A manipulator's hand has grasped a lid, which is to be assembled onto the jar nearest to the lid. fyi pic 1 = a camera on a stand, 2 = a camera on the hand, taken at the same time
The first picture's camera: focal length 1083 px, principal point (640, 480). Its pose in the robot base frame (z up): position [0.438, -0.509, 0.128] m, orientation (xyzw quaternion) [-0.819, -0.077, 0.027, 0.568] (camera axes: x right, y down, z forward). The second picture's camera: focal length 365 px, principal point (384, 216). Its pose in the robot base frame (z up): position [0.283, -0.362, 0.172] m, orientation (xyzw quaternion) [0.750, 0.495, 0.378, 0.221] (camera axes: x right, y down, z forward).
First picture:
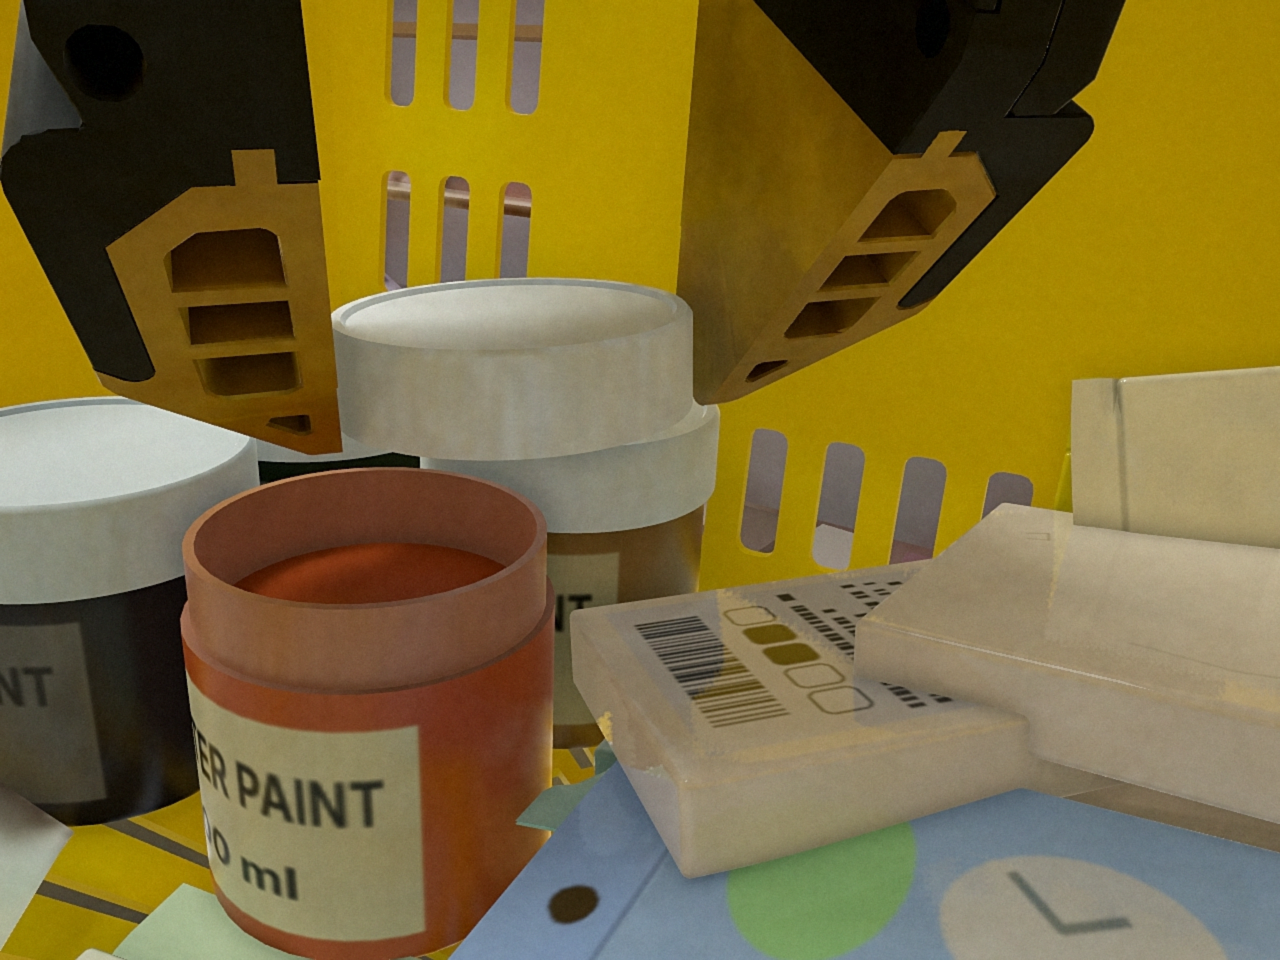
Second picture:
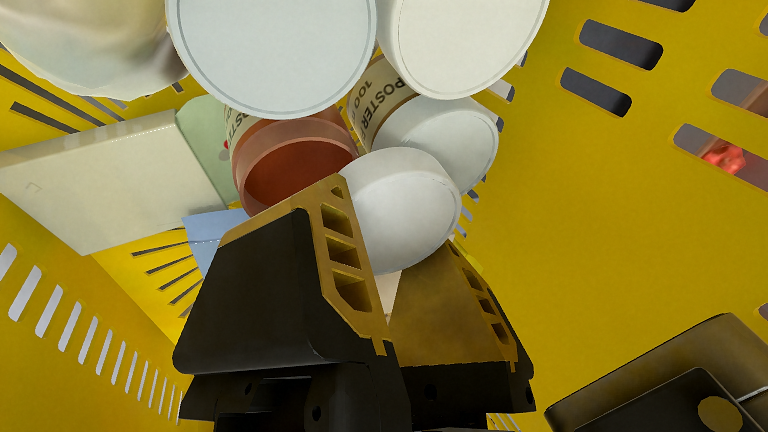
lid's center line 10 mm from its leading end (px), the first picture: (512, 341)
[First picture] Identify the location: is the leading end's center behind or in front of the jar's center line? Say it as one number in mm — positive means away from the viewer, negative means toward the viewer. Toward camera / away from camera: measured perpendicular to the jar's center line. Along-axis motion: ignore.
19.7
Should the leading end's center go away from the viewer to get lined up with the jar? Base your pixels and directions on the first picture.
no
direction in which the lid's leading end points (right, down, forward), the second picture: [-0.33, -0.67, 0.66]
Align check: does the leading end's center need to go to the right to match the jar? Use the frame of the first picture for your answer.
no
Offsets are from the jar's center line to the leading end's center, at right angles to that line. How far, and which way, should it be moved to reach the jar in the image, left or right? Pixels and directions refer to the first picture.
21.2 mm left
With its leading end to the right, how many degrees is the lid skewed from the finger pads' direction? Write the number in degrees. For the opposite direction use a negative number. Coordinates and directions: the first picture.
0.5
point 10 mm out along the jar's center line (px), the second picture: (311, 207)
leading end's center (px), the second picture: (383, 204)
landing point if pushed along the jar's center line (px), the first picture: (516, 474)
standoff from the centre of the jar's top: 11.5 mm
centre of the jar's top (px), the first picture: (371, 527)
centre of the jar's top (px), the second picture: (305, 189)
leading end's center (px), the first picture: (516, 404)
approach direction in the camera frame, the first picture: [-0.04, 0.93, 0.35]
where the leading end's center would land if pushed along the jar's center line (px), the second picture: (374, 185)
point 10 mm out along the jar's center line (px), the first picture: (367, 459)
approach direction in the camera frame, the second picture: [-0.35, -0.71, 0.62]
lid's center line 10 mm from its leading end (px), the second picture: (392, 221)
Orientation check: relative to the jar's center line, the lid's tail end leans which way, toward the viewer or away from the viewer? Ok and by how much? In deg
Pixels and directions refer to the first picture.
away, 0.9 degrees
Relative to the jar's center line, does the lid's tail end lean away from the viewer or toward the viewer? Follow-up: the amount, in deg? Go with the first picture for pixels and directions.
away, 0.9 degrees
